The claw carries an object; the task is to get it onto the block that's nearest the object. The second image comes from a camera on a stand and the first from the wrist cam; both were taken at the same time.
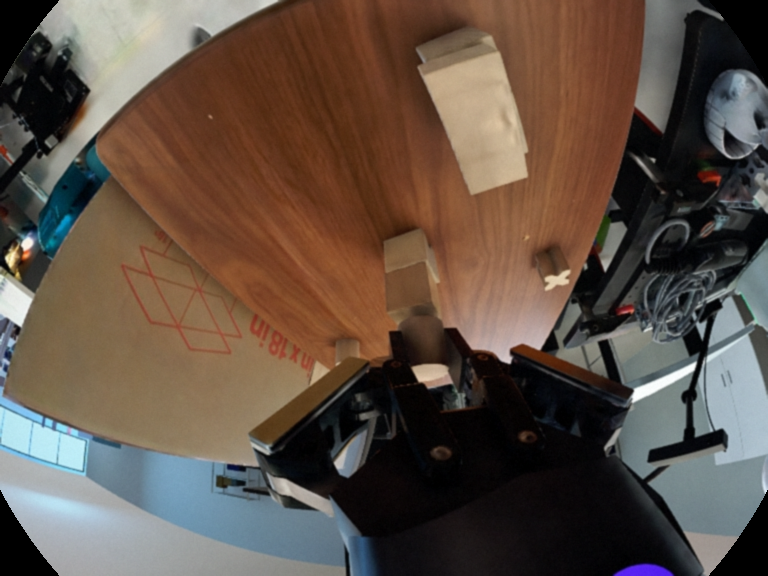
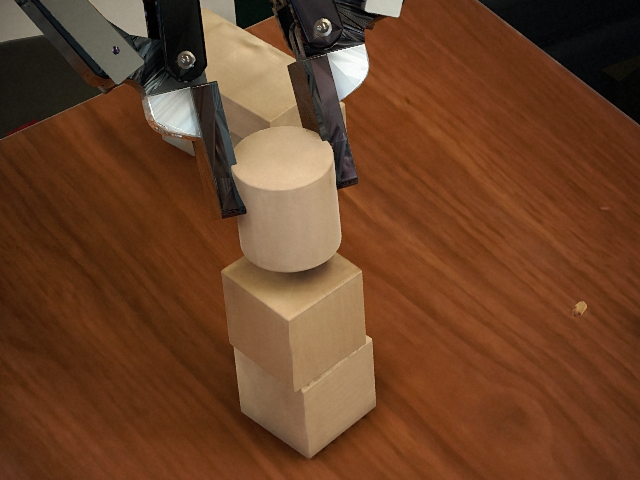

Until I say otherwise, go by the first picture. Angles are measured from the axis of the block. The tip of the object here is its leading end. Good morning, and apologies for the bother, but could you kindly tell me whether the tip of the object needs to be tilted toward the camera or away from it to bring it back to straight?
Toward
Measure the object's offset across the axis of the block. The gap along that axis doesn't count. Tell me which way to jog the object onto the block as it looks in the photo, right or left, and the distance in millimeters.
Left, 1.8 millimeters
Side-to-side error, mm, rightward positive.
1.8 mm
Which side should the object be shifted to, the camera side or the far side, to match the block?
The far side, 2.6 mm.
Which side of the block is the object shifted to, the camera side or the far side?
The camera side, 2.6 mm.
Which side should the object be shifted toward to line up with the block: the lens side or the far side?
the far side
